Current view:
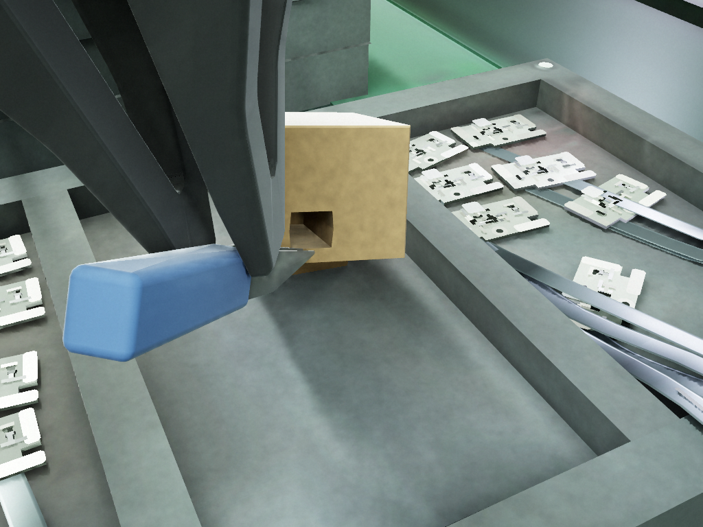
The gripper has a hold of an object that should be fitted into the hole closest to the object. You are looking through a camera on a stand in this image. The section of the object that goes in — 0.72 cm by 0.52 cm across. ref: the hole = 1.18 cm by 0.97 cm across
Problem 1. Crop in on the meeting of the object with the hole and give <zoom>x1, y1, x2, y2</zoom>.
<zoom>210, 180, 380, 350</zoom>
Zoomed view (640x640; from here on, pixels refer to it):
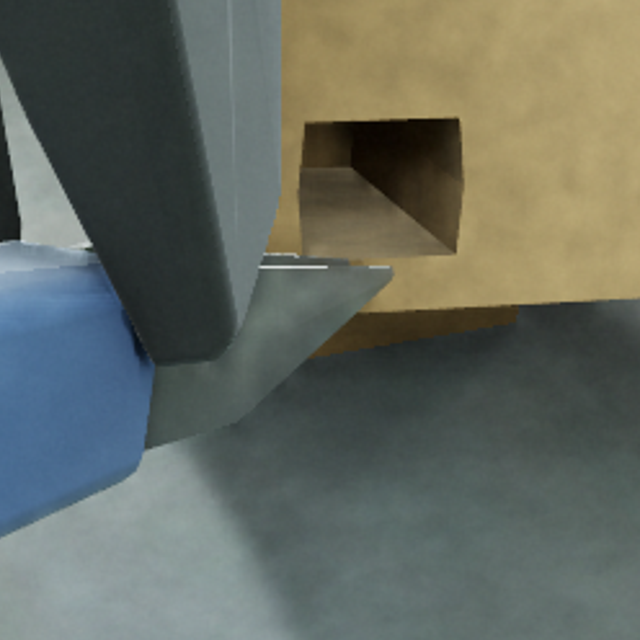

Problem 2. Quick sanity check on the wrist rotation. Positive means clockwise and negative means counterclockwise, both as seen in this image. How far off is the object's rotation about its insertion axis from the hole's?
8°

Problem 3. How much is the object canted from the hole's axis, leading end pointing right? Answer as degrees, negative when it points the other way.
26

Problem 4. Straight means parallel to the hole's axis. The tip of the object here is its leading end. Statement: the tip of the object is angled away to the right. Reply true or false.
true

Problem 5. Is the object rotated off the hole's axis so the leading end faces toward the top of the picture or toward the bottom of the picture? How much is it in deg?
down, 10 degrees

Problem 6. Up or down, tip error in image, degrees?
Down 10°

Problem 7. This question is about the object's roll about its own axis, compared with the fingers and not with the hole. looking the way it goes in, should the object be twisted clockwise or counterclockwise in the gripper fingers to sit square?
counterclockwise

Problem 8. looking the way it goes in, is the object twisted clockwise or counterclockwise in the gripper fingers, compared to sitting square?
clockwise

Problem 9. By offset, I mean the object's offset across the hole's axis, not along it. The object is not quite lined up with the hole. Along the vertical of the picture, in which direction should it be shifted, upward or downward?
Upward

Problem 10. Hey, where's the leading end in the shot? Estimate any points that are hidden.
[367, 270]

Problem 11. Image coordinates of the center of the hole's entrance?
[381, 189]

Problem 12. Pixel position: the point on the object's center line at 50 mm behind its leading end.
[162, 330]

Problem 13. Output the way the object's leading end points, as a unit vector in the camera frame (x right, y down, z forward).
[0.15, -0.08, 0.99]

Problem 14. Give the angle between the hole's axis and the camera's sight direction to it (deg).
19 degrees

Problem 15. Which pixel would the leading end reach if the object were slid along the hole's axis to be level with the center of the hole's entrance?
[346, 250]

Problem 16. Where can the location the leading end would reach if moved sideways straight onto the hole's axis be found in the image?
[403, 207]
